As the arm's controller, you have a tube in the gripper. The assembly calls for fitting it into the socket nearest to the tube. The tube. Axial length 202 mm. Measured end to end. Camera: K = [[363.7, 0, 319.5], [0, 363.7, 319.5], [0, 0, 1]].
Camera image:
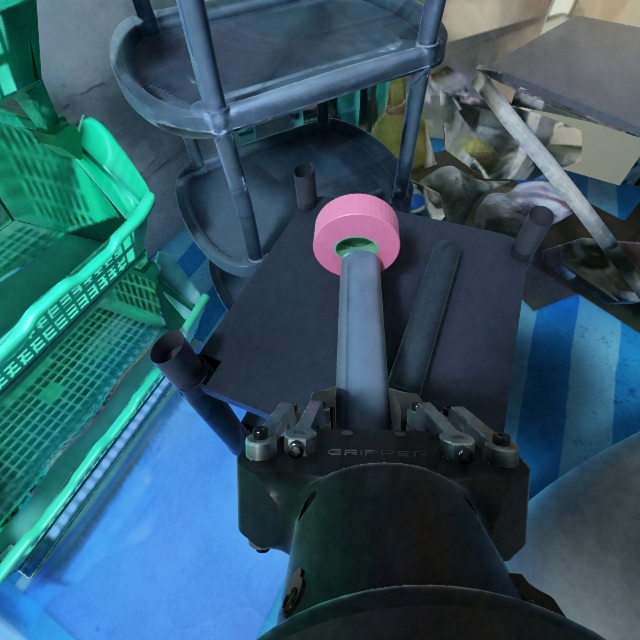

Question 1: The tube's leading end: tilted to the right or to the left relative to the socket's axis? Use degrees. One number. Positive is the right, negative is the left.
-1
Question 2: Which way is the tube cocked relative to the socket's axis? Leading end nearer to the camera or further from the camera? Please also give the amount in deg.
9° further
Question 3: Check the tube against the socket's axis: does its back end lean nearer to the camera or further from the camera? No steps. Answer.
nearer
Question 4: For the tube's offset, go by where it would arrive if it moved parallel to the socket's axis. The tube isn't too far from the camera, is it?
Yes, it is.
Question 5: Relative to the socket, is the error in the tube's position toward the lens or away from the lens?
Away from the lens
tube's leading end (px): (359, 261)
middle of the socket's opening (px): (356, 249)
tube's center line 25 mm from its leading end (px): (360, 280)
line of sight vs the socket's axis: 43°
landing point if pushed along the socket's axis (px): (359, 257)
